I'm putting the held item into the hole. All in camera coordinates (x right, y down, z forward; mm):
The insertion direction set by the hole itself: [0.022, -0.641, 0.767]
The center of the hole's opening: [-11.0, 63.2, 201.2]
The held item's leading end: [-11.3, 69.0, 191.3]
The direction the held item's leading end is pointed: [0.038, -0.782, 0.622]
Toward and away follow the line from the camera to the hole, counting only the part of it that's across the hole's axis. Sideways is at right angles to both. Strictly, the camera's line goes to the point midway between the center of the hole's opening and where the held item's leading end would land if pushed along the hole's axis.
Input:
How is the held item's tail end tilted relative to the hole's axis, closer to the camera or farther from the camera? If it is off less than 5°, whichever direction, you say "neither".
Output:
Farther
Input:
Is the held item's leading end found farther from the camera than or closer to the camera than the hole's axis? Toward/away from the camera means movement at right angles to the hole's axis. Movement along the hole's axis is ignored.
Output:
Closer
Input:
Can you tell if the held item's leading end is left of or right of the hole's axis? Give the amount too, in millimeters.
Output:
0.2 mm left
